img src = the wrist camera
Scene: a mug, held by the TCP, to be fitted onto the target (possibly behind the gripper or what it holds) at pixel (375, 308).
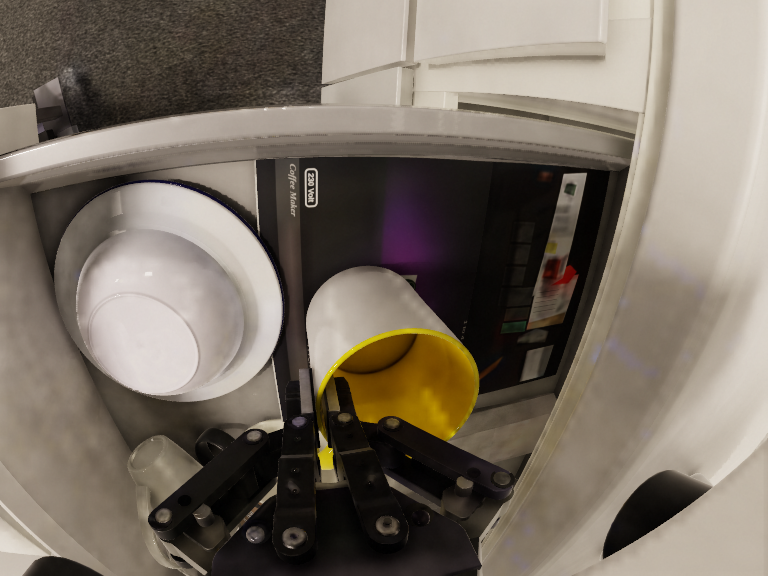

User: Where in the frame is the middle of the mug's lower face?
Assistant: (364,320)
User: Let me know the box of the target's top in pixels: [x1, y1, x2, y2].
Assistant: [253, 159, 493, 422]
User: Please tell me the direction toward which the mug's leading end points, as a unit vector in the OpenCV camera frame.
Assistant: [-0.23, -0.35, 0.91]
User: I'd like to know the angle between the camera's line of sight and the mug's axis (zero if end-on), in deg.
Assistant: 27°
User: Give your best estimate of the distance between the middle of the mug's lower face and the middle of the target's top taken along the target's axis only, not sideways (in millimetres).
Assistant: 6 mm
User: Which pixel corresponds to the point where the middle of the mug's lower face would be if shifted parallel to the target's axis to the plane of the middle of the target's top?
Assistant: (362,315)
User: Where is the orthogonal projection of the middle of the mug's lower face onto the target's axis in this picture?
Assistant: (377,312)
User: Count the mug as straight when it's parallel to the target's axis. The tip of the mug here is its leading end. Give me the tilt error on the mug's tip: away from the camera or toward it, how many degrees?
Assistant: Away from the camera, 8°
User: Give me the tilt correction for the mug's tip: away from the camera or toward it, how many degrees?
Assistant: Toward the camera, 8°
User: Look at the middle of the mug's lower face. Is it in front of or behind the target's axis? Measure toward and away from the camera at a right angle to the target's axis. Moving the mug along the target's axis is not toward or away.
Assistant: behind
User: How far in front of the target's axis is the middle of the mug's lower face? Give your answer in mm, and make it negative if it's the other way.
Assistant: -2
